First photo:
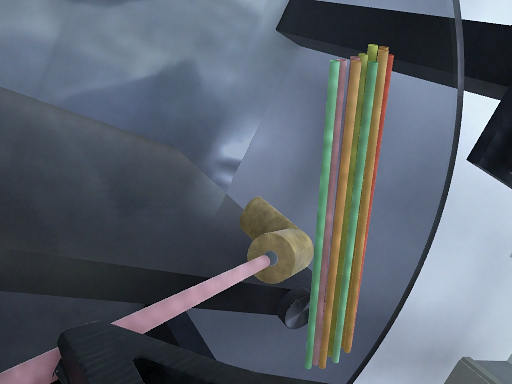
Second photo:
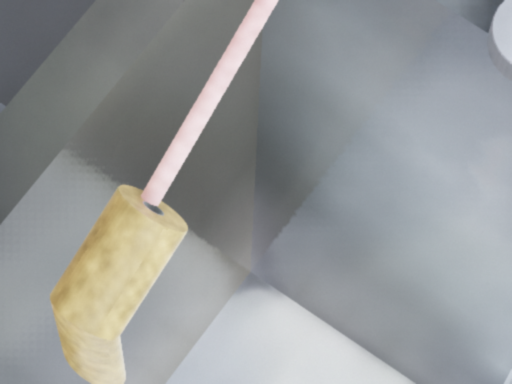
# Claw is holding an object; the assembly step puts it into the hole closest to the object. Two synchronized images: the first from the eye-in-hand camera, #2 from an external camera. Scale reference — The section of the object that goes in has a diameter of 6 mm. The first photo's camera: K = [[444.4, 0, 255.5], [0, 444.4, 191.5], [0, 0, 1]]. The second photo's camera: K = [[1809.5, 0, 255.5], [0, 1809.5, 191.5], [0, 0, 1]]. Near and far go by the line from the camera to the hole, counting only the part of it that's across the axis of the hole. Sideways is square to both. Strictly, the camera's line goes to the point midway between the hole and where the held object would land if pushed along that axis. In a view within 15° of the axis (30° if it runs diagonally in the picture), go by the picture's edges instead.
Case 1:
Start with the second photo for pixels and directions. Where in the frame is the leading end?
(149, 200)
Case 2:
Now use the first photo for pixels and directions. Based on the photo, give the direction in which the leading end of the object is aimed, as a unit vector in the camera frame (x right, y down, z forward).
[0.35, -0.02, 0.94]
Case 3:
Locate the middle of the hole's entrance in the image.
(270, 258)
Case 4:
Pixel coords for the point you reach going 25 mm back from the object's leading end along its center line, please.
(244, 270)
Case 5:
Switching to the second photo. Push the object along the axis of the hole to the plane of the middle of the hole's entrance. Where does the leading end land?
(148, 202)
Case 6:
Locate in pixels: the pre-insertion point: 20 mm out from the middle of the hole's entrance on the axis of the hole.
(189, 152)
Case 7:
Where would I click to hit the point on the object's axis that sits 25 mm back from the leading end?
(191, 129)
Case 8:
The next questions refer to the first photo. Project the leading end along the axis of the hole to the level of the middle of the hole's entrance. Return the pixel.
(264, 261)
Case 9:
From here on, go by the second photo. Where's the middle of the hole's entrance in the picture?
(153, 208)
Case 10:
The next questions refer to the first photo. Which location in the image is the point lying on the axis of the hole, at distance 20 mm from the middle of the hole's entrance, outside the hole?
(256, 263)
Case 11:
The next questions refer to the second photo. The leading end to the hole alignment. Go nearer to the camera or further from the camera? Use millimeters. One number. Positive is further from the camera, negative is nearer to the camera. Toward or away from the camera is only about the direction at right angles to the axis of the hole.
-2.4
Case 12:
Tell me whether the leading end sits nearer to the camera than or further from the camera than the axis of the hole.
Further
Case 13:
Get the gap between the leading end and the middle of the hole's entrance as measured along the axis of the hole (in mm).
0.6
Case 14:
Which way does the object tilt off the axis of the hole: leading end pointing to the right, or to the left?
Right
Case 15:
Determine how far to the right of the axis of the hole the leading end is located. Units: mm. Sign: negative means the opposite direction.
-2.2
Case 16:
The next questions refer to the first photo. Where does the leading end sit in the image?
(264, 261)
